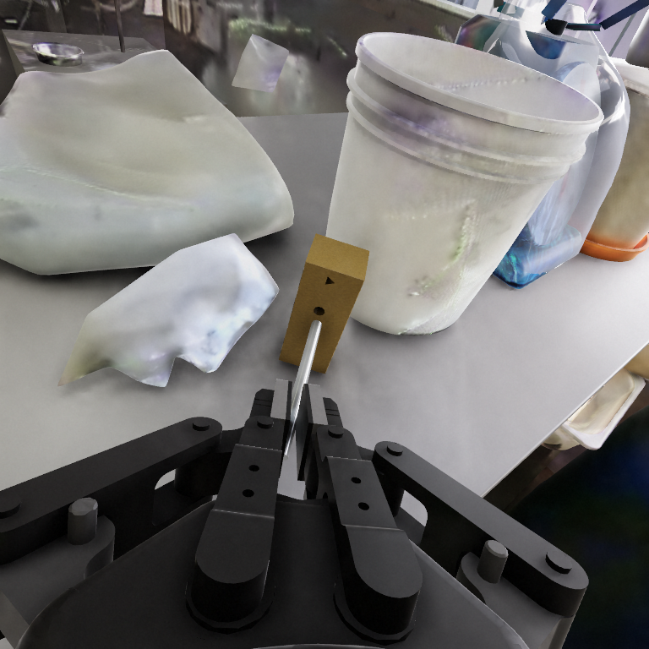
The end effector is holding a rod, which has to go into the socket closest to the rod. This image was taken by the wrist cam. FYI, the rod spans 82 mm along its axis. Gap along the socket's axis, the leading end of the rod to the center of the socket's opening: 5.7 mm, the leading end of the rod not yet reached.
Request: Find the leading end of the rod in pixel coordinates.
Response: [316, 324]

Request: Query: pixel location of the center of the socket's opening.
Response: [319, 311]

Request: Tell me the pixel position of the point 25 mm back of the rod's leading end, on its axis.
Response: [308, 356]

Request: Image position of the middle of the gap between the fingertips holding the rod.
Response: [293, 410]

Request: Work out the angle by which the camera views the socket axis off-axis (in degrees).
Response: 42

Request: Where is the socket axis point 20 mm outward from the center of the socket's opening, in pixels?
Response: [312, 336]

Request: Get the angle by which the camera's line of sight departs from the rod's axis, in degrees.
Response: 42

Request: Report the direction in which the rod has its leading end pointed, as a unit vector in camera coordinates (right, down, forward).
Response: [0.16, -0.65, 0.74]

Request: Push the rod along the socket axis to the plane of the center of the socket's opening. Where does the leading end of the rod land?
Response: [318, 317]

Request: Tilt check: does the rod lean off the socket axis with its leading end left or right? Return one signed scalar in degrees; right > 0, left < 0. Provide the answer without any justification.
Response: 0

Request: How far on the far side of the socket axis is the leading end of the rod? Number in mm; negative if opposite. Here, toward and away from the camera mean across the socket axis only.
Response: 4.6

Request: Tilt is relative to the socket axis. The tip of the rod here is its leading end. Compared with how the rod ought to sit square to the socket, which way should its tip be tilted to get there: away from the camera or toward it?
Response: Toward it

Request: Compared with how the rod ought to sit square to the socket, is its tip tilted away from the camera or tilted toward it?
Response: Away from the camera
